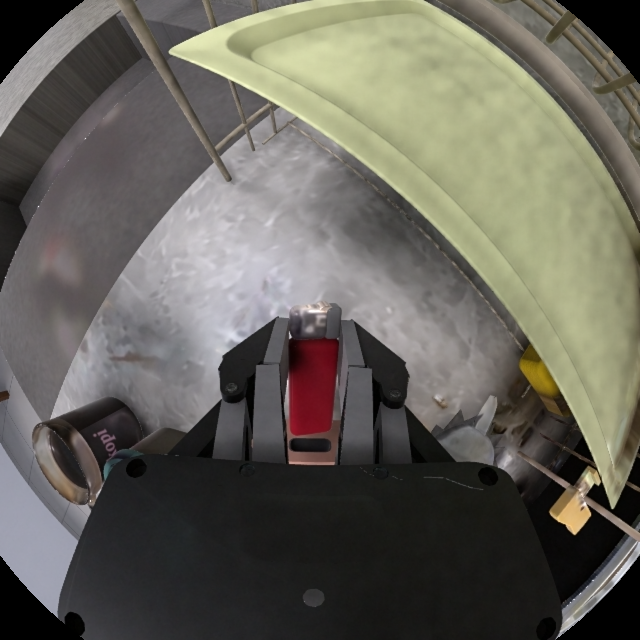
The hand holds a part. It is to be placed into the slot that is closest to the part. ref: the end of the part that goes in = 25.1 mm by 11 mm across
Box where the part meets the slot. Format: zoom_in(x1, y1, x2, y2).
zoom_in(210, 280, 450, 520)
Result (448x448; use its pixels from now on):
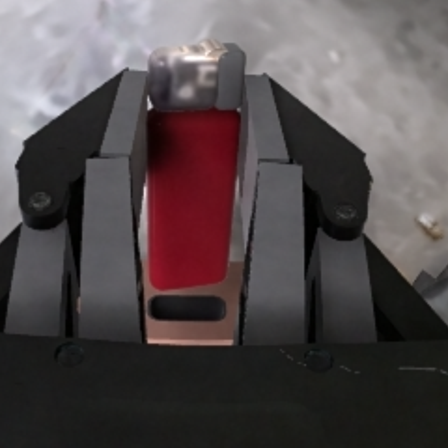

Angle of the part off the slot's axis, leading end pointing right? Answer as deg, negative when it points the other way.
-1

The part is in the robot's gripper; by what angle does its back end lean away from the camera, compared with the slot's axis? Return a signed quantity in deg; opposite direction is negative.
1

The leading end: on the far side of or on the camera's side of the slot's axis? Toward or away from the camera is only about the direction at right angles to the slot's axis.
camera's side

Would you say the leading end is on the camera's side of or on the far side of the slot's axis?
camera's side

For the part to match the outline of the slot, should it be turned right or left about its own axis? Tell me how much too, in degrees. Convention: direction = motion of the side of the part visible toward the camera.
left, 12°

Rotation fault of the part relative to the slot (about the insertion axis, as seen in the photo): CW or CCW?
CCW

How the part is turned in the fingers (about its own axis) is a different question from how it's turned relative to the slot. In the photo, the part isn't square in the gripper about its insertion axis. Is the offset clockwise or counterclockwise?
Counterclockwise

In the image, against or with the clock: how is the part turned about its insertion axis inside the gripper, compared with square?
against the clock

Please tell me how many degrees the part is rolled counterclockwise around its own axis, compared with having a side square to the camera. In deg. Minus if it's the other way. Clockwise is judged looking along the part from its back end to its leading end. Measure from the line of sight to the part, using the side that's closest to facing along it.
14
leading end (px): (187, 280)
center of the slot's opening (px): (186, 308)
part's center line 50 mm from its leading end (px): (193, 147)
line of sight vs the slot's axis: 41°
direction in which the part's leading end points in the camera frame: [-0.05, 0.93, 0.37]
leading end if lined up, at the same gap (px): (187, 267)
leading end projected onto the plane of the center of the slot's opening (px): (186, 321)
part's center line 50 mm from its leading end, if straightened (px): (191, 148)
